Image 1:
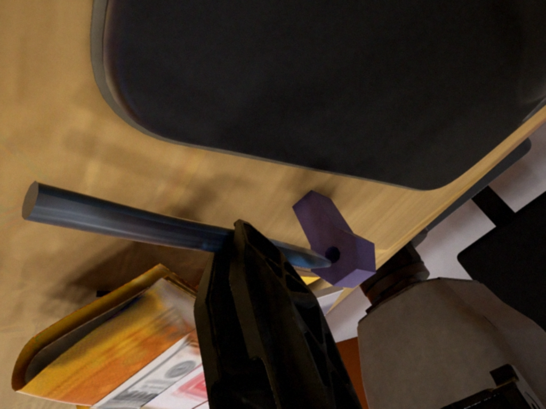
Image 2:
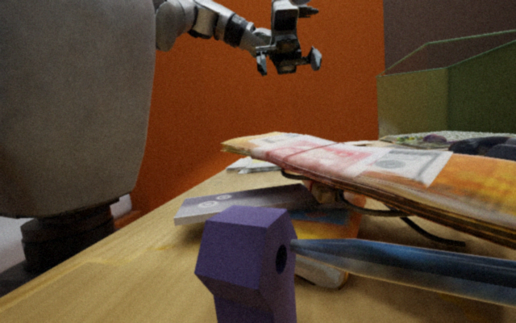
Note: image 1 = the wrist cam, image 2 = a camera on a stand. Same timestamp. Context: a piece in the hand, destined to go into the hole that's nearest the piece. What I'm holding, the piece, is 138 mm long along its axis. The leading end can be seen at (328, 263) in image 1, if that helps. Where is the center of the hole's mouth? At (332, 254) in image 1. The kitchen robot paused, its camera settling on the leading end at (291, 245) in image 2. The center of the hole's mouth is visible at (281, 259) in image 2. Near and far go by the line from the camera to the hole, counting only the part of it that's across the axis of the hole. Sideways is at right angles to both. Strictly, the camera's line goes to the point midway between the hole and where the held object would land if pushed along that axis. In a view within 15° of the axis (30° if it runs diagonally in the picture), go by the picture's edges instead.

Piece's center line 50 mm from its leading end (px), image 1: (265, 250)
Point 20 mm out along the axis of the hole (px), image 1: (311, 250)
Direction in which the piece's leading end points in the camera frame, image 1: [0.65, 0.23, 0.73]
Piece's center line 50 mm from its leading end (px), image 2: (494, 277)
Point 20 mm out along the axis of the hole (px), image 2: (346, 271)
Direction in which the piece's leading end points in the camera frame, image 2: [-0.88, 0.01, 0.47]
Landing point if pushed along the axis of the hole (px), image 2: (284, 244)
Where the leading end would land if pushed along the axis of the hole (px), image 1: (330, 263)
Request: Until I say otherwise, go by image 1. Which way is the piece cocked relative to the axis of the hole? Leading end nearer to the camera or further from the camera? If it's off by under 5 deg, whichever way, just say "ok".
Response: ok
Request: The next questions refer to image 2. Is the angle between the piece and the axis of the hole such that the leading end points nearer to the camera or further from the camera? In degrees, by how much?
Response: Nearer, 1 deg
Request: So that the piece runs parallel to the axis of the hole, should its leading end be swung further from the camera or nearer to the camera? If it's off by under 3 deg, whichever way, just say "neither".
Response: neither
